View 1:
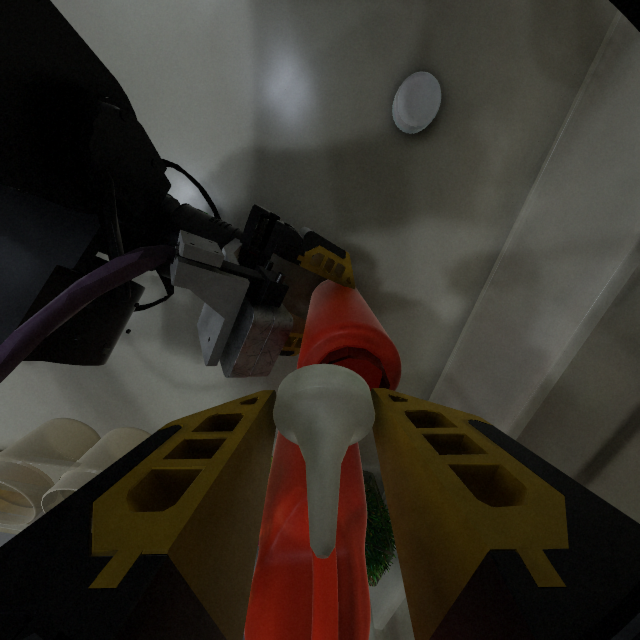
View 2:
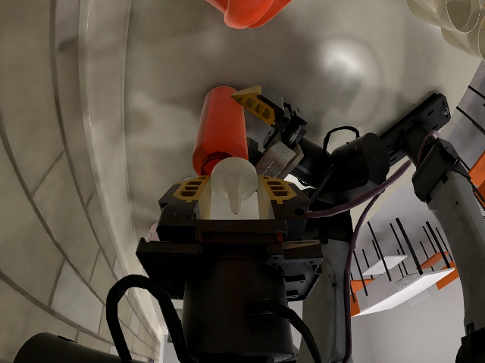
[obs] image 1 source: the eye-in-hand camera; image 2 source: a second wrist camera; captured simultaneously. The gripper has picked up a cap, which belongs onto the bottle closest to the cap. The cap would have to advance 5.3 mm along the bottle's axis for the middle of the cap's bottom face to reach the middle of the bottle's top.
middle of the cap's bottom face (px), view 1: (323, 396)
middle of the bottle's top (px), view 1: (351, 388)
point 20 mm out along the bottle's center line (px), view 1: (358, 422)
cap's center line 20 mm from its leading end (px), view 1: (323, 441)
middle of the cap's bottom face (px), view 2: (234, 176)
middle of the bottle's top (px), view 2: (219, 172)
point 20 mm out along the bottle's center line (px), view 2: (218, 188)
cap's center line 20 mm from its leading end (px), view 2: (234, 189)
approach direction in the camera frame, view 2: [-0.04, -0.69, 0.72]
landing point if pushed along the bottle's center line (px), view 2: (233, 172)
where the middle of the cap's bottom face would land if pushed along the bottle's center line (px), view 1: (323, 389)

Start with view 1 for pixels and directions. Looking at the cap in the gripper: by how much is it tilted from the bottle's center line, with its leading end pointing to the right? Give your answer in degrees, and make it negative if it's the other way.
2

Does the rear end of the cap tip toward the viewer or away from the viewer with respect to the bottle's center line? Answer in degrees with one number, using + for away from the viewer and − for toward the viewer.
11

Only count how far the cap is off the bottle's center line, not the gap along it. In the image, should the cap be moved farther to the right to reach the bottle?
Yes

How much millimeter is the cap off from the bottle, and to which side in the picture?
12.8 mm to the left
